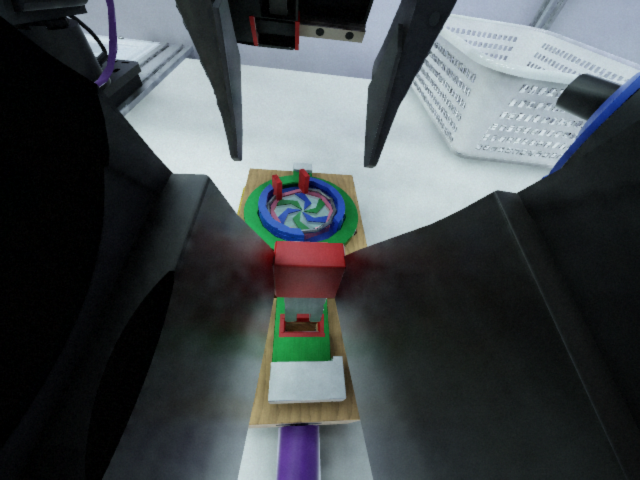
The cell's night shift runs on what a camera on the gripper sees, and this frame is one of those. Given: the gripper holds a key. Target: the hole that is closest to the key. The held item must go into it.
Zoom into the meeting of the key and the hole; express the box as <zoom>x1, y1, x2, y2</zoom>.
<zoom>230, 230, 370, 370</zoom>
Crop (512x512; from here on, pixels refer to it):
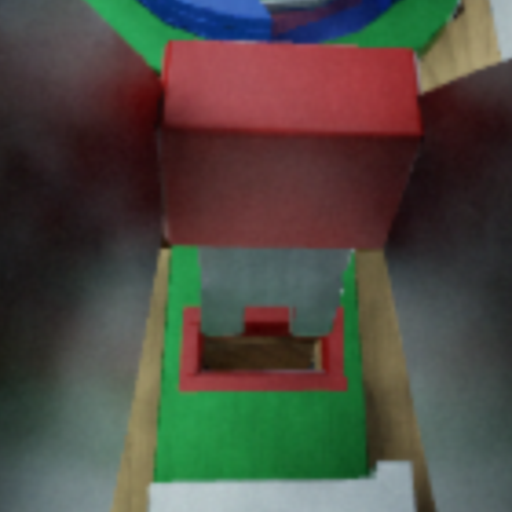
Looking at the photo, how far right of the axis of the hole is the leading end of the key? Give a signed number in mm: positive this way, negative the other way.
0
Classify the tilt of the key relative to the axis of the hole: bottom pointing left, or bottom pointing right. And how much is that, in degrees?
right, 1 degree
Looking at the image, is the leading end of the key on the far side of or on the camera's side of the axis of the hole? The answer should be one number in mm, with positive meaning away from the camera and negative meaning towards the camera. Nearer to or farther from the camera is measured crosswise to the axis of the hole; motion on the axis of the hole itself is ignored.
-2
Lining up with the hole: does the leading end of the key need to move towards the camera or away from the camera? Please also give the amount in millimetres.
away, 2 mm
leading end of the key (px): (265, 327)
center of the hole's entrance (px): (263, 347)
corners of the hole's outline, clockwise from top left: (201, 324), (323, 324), (325, 370), (199, 371)
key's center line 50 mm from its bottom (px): (292, 98)
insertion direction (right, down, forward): [-0.11, 0.63, 0.77]
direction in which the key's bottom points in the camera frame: [-0.10, 0.64, 0.76]
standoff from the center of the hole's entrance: 14 mm
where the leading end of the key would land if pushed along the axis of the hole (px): (259, 364)
